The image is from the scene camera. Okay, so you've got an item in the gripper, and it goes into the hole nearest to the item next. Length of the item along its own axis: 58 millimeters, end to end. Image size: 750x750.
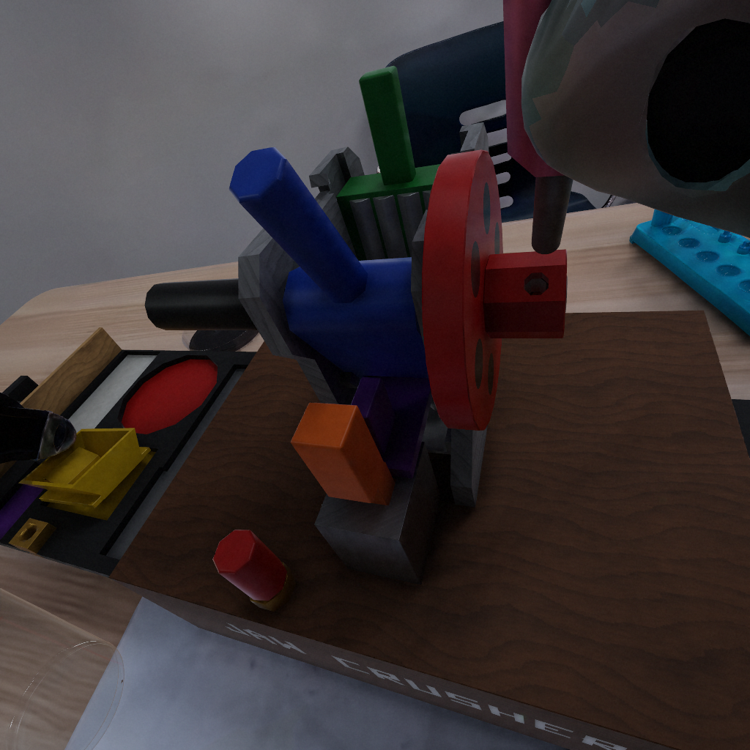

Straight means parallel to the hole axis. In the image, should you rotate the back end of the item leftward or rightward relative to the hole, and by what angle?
Leftward, 4°

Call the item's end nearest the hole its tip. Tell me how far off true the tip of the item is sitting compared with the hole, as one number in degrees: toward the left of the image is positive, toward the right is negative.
4°

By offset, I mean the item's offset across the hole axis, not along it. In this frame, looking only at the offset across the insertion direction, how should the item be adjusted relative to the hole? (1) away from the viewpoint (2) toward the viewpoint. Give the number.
1

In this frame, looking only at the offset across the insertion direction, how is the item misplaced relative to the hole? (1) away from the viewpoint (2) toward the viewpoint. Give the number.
2

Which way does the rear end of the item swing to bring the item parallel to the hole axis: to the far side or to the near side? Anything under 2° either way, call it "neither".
near side
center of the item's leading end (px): [545, 246]
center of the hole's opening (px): [536, 283]
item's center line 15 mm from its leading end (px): [551, 202]
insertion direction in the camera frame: [0.37, 0.11, 0.92]
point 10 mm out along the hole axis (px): [534, 270]
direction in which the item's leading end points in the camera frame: [0.31, 0.18, 0.94]
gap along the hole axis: 29 mm
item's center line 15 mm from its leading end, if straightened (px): [544, 209]
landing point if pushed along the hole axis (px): [546, 291]
